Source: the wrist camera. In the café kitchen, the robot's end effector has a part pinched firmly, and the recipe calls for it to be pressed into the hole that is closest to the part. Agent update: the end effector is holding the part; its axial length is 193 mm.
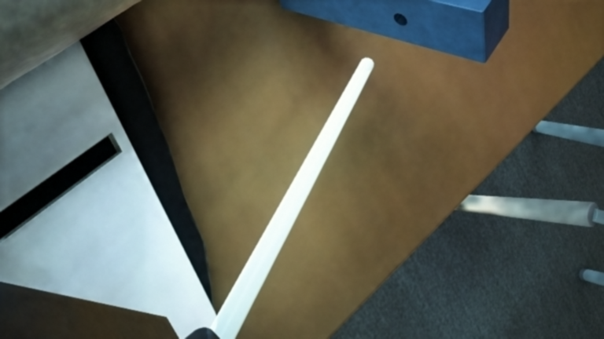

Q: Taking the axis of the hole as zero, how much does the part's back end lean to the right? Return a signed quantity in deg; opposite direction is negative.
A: 4

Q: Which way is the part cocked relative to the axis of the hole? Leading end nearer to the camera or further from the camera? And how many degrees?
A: further, 33 degrees

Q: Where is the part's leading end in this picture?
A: (367, 64)

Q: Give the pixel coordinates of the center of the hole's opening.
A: (400, 19)

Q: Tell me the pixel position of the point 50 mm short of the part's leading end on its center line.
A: (338, 116)

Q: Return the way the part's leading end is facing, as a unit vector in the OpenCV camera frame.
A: [0.28, -0.51, 0.81]

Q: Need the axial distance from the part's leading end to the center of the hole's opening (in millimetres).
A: 28.2 mm

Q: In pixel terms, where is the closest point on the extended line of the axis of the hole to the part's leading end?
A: (366, 63)

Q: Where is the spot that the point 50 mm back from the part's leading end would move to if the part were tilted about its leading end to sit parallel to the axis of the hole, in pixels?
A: (300, 151)

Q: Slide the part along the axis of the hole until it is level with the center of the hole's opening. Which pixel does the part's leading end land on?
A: (400, 20)
